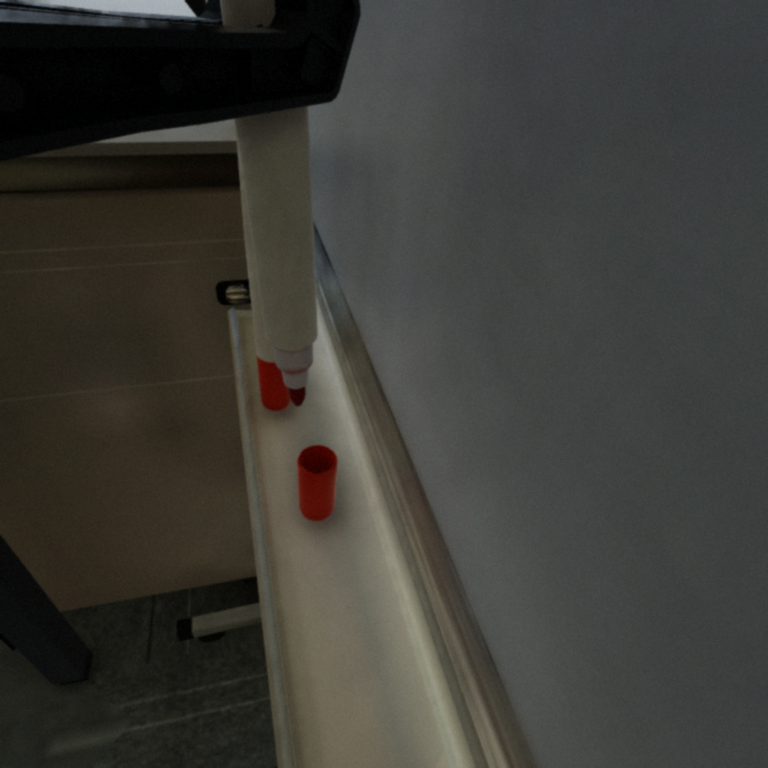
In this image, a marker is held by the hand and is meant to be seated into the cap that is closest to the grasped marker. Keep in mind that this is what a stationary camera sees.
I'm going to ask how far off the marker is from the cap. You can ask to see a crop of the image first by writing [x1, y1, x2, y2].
[210, 270, 490, 550]
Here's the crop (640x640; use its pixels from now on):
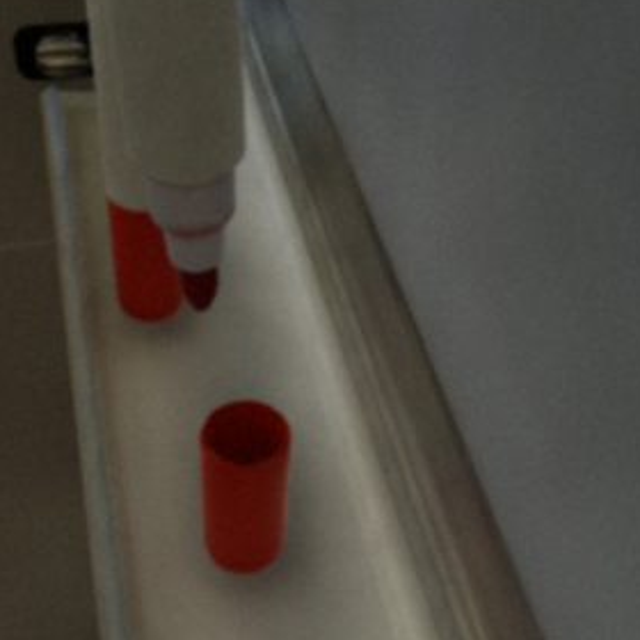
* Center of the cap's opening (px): (245, 433)
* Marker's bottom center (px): (201, 308)
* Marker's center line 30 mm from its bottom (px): (179, 58)
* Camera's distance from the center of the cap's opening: 14.1 cm
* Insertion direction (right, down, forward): [-0.07, 0.74, 0.67]
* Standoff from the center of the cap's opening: 22.6 mm
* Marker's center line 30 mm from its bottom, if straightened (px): (186, 59)
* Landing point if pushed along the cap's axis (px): (210, 447)
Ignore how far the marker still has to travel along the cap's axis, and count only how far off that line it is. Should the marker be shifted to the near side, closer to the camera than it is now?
No
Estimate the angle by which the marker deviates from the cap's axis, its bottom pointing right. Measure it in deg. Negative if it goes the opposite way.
1.2
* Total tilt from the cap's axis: 1.2°
